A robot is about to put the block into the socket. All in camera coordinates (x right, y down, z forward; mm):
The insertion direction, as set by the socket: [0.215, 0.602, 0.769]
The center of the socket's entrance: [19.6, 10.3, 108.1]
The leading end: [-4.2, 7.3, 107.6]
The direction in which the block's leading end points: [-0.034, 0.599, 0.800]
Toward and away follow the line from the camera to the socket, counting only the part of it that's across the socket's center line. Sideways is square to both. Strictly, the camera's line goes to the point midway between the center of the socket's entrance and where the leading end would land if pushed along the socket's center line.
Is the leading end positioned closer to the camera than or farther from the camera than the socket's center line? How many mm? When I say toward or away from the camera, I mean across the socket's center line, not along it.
farther, 6.4 mm
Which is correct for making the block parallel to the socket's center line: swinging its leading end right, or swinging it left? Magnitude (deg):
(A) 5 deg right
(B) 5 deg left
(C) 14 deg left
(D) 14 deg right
D
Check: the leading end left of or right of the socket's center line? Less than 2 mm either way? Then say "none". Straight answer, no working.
left
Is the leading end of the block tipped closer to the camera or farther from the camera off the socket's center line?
farther
